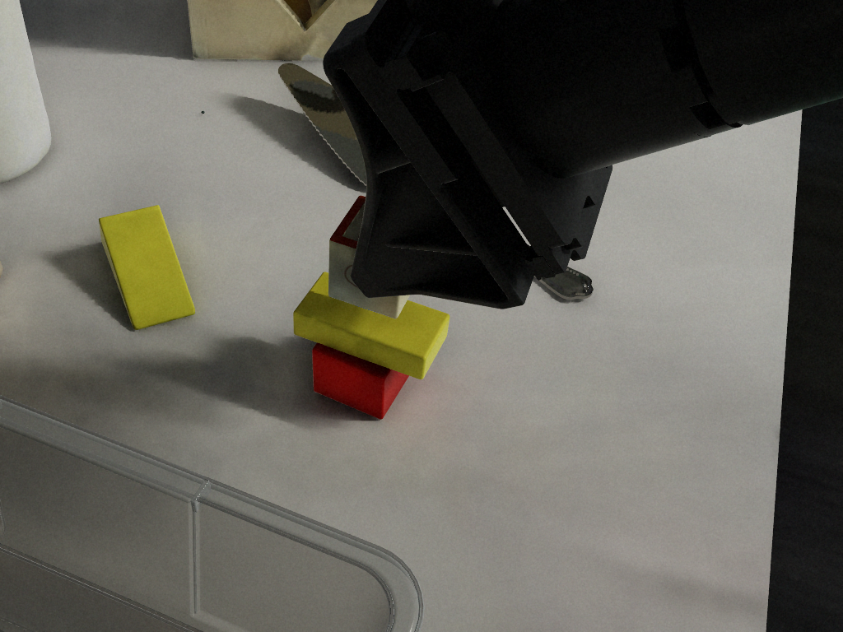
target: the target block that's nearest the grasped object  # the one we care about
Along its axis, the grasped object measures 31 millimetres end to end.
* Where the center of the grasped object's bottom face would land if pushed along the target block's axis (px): (374,317)
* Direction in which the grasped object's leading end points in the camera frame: [-0.10, 0.69, 0.72]
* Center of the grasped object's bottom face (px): (376,284)
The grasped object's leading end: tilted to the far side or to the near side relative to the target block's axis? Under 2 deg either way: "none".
none
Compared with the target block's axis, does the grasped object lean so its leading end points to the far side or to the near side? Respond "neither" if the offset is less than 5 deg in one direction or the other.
neither
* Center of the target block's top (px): (372,312)
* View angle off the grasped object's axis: 45.8 deg
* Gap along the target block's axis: 19 mm
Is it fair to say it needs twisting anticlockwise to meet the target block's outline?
No
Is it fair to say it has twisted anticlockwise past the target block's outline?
Yes
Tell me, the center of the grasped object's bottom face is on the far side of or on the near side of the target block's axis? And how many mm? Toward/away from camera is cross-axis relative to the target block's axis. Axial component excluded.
Near side, 3 mm
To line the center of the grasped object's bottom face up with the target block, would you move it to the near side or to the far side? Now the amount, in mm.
Far side, 3 mm
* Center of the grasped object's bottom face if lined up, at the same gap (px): (374,280)
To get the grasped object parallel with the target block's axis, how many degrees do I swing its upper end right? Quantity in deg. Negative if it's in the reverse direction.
-1.2
